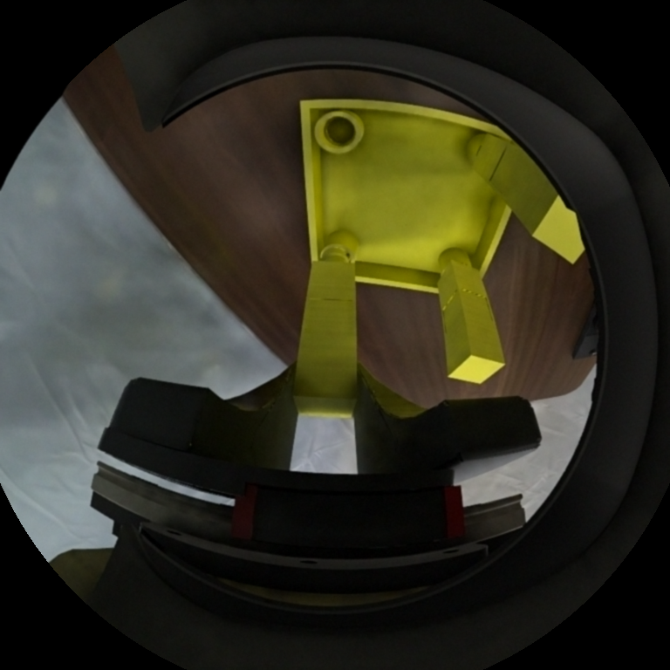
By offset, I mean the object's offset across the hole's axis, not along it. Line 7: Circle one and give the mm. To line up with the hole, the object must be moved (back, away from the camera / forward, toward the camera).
Back, away from the camera, 15.1 mm
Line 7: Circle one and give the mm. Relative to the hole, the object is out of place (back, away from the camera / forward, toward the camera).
Forward, toward the camera, 15.1 mm
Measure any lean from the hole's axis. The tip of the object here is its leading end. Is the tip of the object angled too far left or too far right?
Too far left
